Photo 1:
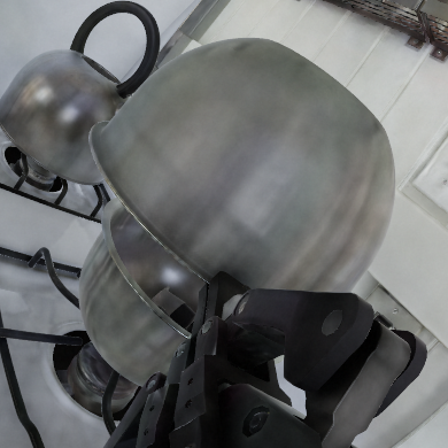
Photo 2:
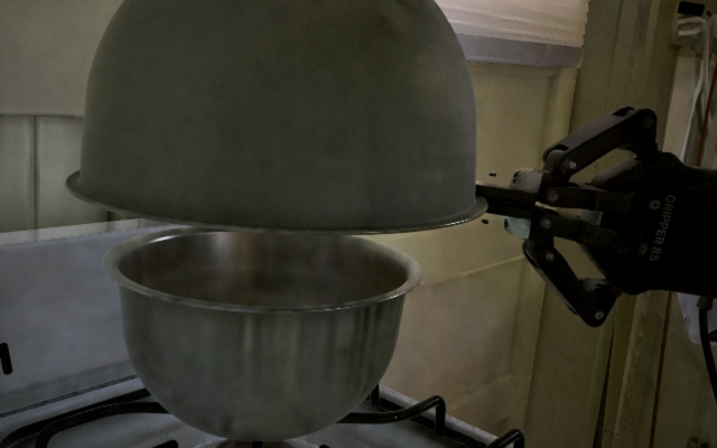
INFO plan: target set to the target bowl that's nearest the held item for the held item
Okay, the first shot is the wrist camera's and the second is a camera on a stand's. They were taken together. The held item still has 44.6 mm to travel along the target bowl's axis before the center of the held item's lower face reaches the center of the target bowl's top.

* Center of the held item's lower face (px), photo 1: (220, 218)
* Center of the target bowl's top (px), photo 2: (267, 258)
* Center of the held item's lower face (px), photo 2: (283, 187)
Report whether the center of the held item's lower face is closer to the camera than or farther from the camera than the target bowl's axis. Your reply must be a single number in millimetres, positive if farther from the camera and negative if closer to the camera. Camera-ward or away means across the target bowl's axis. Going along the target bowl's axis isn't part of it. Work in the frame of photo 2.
-19.2
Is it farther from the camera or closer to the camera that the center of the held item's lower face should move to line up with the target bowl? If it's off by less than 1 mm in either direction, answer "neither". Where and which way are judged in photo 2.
Farther
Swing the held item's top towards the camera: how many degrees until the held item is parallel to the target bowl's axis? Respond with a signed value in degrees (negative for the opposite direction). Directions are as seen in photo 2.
0
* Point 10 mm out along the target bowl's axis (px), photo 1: (211, 263)
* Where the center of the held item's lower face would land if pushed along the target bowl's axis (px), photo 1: (182, 262)
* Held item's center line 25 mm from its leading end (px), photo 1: (243, 191)
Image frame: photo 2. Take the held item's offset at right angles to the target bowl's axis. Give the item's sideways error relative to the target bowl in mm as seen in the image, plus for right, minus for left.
+7.0 mm
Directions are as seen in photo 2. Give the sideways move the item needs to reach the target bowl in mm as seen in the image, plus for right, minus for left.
-7.0 mm
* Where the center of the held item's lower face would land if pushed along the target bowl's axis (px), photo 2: (279, 267)
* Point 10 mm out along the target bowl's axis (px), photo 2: (267, 241)
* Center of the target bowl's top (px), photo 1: (203, 272)
